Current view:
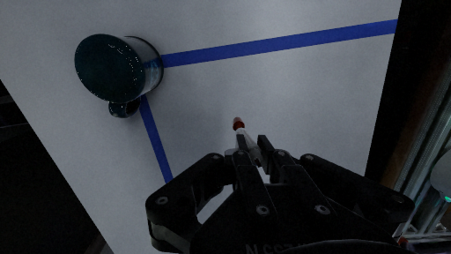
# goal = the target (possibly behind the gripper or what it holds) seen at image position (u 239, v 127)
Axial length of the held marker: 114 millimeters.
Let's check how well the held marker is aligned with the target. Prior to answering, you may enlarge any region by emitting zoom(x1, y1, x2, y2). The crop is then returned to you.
zoom(200, 60, 300, 160)
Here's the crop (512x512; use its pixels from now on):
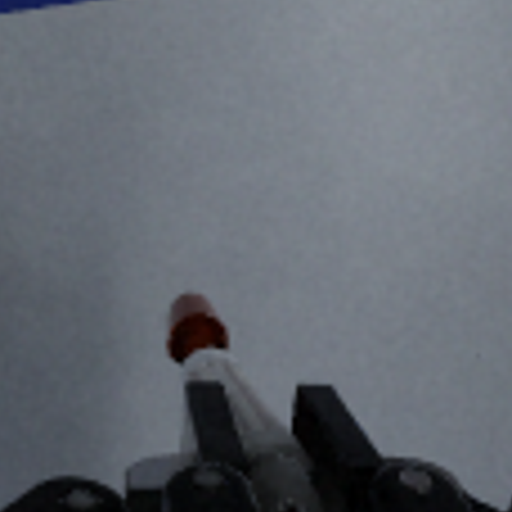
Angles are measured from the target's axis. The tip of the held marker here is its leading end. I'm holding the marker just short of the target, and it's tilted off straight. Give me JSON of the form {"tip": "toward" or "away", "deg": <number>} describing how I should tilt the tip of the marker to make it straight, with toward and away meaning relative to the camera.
{"tip": "toward", "deg": 13}
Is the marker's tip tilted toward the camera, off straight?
No.
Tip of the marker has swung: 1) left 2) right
1
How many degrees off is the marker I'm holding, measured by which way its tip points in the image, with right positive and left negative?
-3°
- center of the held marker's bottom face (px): (210, 379)
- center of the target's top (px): (200, 349)
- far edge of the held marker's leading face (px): (218, 409)
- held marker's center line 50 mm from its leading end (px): (238, 428)
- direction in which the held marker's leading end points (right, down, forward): [-0.04, -0.18, 0.98]
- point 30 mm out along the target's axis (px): (213, 395)
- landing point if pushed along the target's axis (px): (201, 348)
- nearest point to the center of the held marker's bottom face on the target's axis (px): (208, 380)
